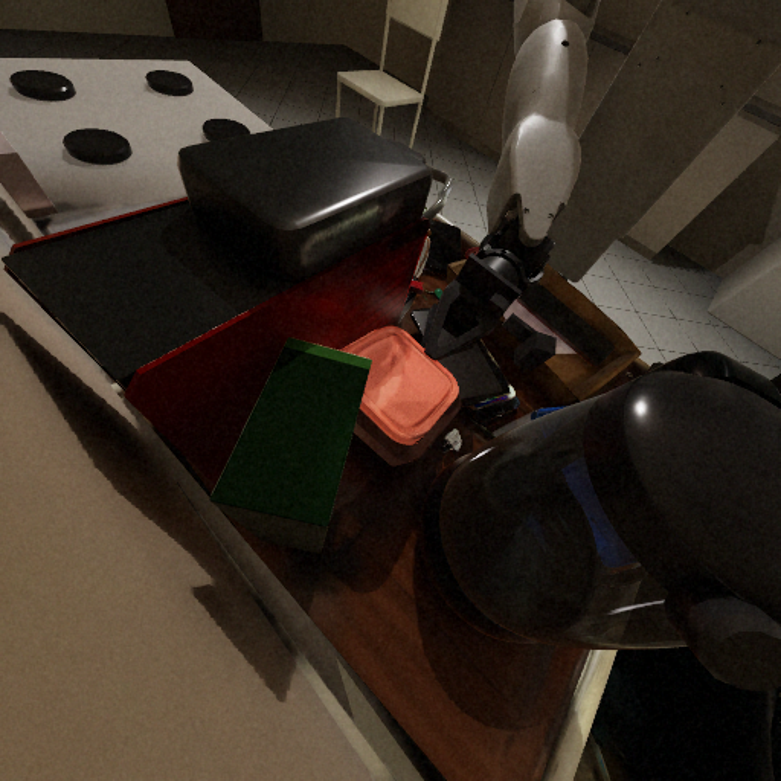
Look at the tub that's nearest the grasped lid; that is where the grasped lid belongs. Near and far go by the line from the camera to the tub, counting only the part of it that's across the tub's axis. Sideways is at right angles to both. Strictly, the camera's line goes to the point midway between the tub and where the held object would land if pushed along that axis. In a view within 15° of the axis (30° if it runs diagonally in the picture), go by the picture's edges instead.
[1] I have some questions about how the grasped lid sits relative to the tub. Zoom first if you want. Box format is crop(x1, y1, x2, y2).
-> crop(310, 200, 590, 480)
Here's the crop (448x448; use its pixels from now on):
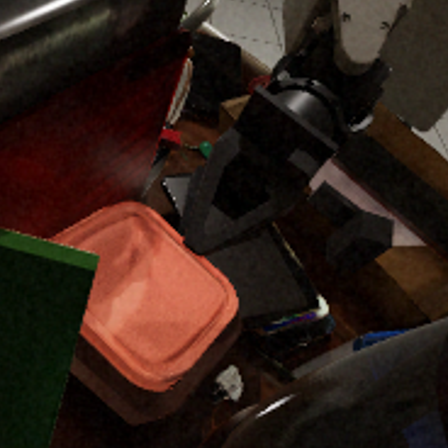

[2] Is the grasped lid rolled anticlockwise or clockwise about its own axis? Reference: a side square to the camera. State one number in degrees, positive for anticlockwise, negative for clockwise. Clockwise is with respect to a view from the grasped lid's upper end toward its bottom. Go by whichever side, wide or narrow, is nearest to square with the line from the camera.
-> -9

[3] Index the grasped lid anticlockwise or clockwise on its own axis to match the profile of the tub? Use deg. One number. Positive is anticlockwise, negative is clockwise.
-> 0

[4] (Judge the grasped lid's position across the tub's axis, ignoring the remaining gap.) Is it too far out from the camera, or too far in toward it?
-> Too far out from the camera, 6.1 mm.

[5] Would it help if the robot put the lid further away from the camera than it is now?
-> No

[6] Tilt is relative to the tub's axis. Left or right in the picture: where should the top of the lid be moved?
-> Left

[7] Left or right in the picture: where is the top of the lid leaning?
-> Right

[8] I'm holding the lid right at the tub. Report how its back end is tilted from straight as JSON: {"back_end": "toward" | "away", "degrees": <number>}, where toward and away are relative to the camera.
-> {"back_end": "away", "degrees": 10}

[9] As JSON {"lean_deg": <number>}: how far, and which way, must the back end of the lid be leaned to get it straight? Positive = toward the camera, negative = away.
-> {"lean_deg": 10}
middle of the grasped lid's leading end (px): (139,287)
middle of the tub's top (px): (148,319)
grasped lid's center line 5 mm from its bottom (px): (143,282)
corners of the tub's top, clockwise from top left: (30,318), (138,229), (253,319), (160,433)
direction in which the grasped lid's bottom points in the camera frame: [-0.42, 0.55, 0.72]

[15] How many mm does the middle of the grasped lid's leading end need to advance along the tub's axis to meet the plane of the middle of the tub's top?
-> Hard to tell at this size: about 14 to 45 mm. A closer look would settle it.
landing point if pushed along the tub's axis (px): (133,303)
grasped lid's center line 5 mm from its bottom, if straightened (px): (141,283)
